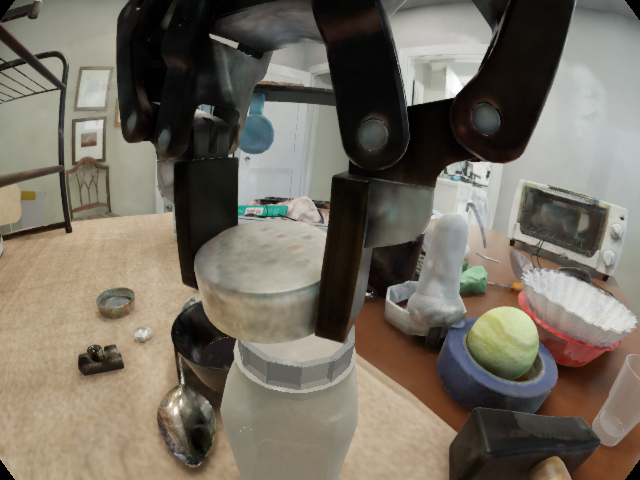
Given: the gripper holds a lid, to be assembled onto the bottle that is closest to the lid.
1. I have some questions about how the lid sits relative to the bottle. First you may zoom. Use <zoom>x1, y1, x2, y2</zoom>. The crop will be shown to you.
<zoom>190, 190, 460, 460</zoom>
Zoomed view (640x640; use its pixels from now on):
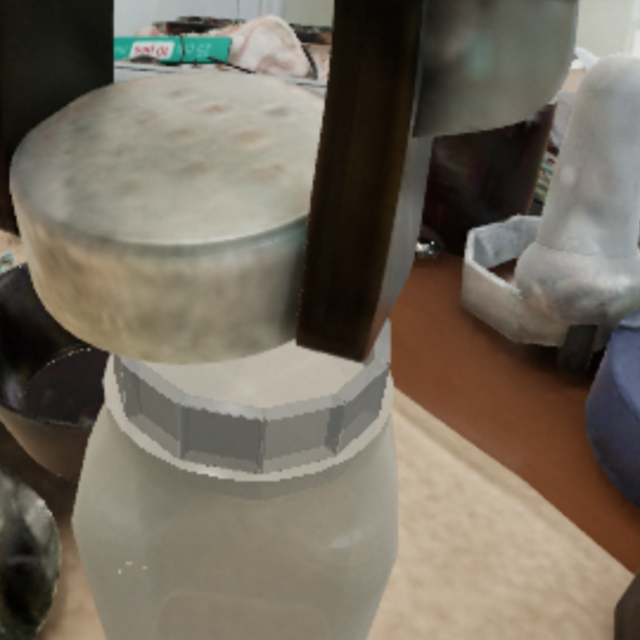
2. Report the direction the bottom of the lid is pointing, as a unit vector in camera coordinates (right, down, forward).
[-0.04, 0.90, 0.44]
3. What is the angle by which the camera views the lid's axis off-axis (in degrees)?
52.3
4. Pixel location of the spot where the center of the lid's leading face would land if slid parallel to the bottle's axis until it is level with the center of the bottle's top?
(194, 301)
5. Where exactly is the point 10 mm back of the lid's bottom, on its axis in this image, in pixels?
(190, 180)
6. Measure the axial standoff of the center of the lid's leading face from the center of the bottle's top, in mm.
7.9
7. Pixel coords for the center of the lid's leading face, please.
(195, 248)
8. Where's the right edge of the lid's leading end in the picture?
(359, 246)
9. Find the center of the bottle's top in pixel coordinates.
(252, 322)
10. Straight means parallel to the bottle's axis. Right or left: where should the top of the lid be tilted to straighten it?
right
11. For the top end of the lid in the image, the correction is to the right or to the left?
right
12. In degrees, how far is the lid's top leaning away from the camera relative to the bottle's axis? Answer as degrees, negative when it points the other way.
-9.3
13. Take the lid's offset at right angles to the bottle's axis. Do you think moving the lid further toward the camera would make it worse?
No
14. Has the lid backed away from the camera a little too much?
Yes
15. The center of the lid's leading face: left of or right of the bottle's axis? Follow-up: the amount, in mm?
7.5 mm left
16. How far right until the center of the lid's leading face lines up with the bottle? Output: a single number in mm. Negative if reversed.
7.5
